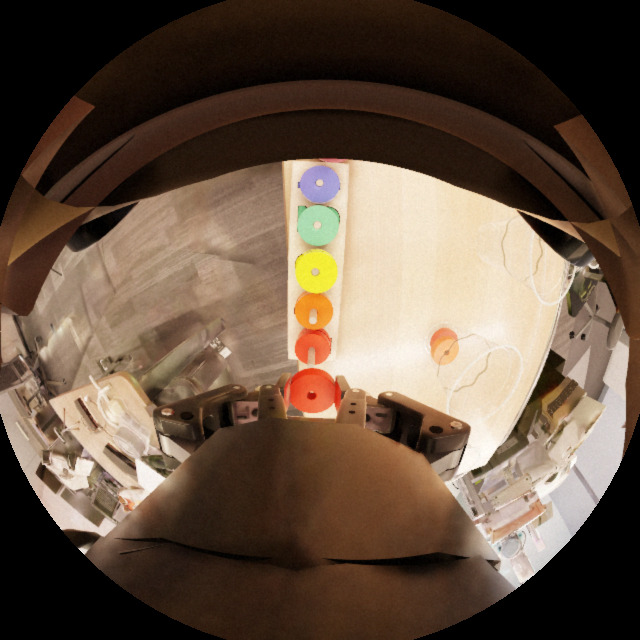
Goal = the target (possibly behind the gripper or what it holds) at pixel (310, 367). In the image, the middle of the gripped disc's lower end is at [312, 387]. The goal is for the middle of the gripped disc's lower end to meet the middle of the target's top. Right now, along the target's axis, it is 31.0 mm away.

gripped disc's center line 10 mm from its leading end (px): [312, 395]
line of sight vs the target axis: 33 degrees
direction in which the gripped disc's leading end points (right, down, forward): [-0.01, -0.29, 0.96]
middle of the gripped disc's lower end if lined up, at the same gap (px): [309, 388]
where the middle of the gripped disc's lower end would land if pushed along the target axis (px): [313, 366]
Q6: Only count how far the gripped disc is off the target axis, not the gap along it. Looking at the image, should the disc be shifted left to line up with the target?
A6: Yes
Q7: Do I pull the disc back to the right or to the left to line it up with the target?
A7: left
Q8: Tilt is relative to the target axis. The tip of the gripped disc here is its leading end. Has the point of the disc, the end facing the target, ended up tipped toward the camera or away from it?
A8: Away from it
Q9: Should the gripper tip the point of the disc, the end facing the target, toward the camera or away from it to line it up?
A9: Toward the camera
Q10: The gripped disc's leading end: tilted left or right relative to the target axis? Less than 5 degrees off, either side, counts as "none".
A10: none
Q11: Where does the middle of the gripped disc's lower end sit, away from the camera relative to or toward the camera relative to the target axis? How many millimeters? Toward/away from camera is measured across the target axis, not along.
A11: 1 mm toward
